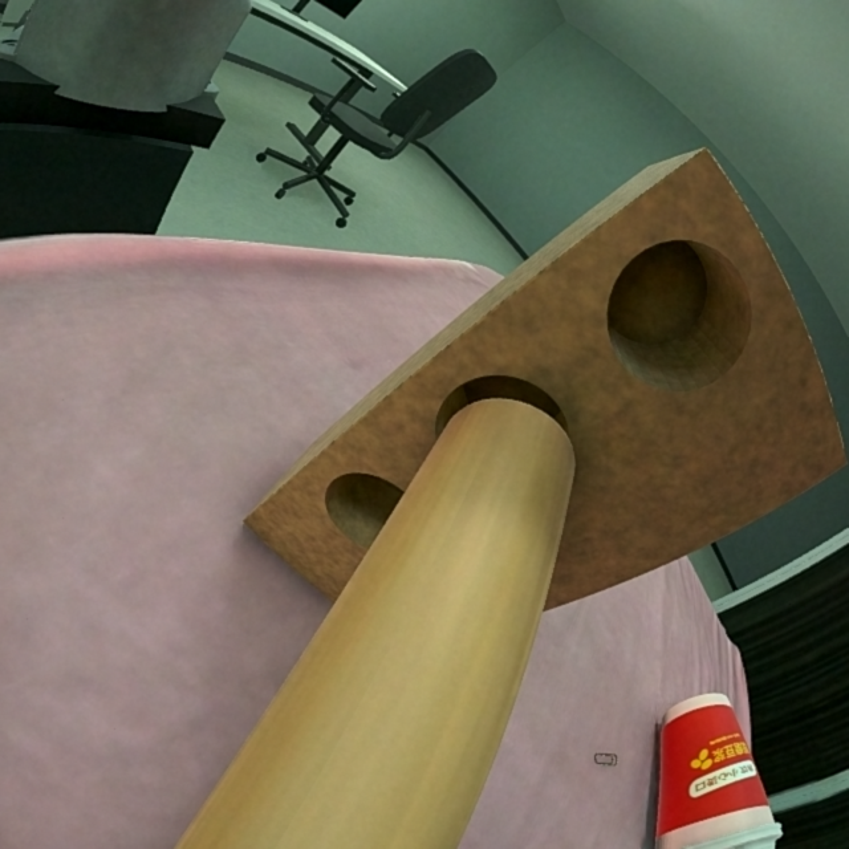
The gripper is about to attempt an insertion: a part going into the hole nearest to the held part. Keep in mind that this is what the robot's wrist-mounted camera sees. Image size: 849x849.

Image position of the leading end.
(508,454)
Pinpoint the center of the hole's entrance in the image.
(500,438)
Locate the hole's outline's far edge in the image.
(488,489)
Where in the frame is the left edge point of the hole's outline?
(435,422)
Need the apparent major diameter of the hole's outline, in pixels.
136
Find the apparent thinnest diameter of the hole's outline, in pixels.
115
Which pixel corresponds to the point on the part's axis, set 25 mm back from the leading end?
(466,557)
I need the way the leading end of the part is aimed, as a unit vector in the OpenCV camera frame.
[0.38, -0.56, 0.74]
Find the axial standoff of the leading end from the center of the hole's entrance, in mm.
4
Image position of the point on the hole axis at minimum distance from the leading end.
(498,448)
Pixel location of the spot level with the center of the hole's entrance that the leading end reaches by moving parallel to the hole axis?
(511,443)
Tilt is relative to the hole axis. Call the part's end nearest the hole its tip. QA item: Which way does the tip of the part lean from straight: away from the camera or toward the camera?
The tip leans 6.4° toward the camera.
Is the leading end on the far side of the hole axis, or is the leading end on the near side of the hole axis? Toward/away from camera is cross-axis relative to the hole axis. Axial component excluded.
far side
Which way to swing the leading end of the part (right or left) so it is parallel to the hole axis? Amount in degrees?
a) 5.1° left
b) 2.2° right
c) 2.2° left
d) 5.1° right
a
